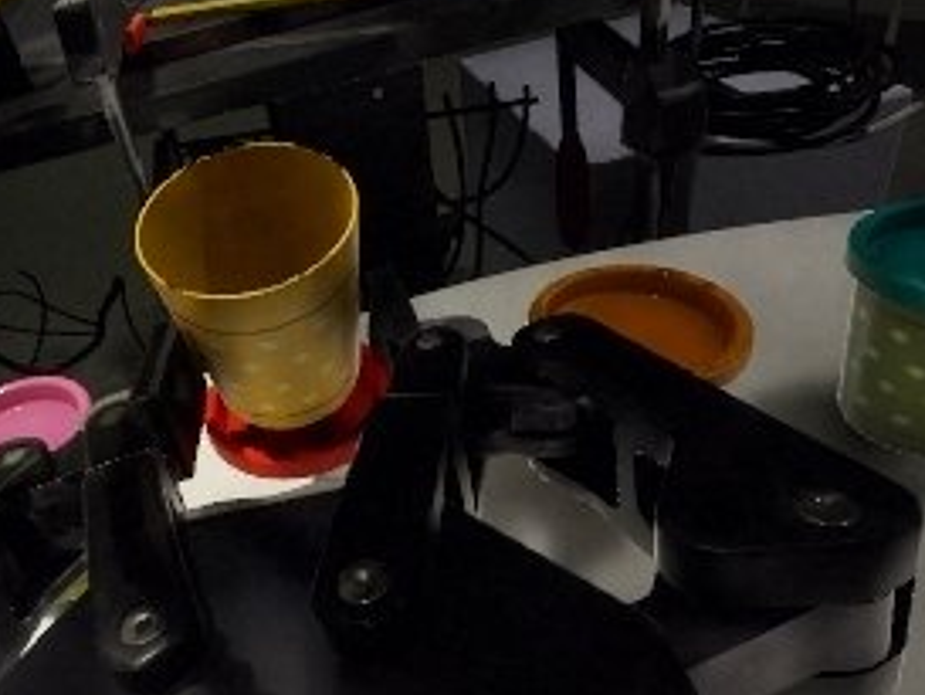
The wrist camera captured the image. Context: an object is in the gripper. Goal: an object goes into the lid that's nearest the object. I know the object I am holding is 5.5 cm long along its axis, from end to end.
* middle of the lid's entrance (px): [295, 390]
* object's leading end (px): [288, 370]
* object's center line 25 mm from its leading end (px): [271, 308]
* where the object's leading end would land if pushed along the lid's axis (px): [293, 389]
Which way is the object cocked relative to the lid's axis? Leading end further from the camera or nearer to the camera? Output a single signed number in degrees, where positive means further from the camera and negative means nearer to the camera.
15
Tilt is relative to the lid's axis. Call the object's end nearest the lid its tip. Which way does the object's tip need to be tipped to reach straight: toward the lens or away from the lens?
Toward the lens, by 15°.
